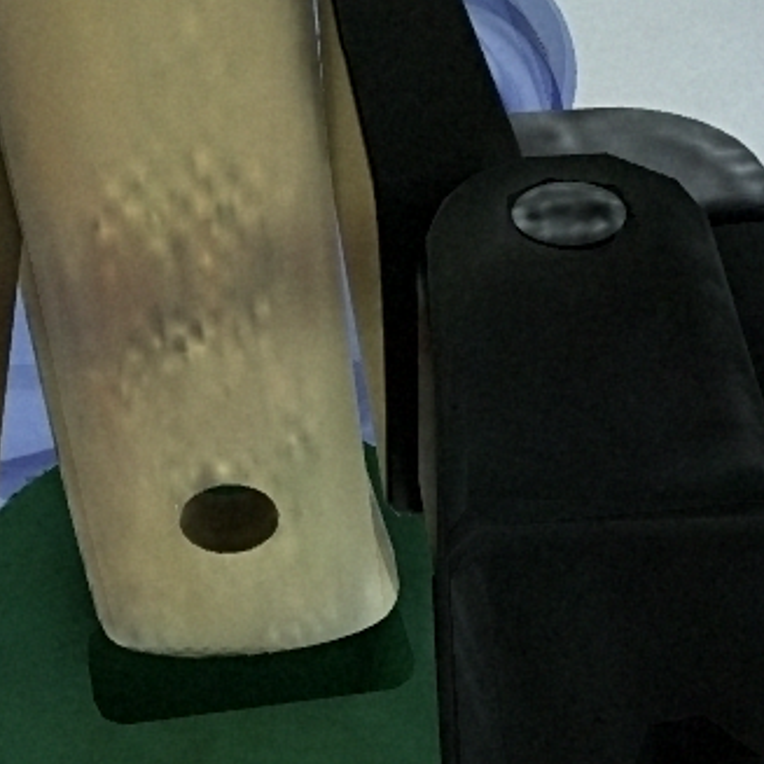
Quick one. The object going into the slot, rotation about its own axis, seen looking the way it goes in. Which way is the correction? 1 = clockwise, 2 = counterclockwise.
2
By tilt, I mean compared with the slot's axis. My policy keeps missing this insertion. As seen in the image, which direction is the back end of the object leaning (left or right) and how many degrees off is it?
Left, 11.7 degrees
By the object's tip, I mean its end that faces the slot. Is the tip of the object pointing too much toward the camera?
Yes
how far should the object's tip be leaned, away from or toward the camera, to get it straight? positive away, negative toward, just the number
+4.5°
